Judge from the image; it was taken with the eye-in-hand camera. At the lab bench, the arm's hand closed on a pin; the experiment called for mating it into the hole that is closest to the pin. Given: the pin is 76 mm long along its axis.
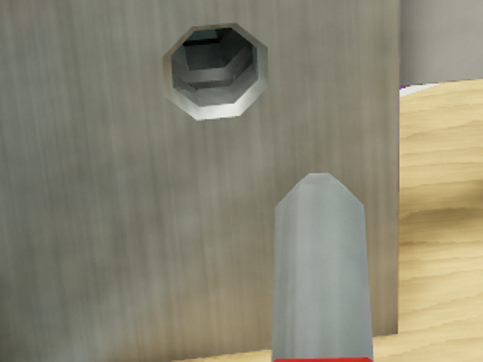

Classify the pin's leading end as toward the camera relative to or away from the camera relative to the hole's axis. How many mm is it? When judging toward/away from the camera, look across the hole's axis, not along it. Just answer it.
Away, 3 mm

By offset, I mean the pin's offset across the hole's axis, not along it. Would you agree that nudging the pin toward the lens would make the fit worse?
No

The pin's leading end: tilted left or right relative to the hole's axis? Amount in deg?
Right, 9.1 degrees

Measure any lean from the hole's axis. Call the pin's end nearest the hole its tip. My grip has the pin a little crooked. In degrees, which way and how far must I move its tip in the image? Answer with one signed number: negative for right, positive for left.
9.1°

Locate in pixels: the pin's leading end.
(319, 190)

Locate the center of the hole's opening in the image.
(216, 71)

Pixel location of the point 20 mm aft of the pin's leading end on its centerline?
(321, 326)

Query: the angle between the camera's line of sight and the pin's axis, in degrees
33.7 degrees

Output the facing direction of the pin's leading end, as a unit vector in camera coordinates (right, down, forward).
[0.01, -0.45, 0.89]

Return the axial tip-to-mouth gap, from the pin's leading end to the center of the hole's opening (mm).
23 mm

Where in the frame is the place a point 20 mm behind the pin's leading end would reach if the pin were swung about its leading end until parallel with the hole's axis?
(360, 320)

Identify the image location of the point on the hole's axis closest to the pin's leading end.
(243, 185)

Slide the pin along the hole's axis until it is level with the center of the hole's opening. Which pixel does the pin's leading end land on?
(283, 76)
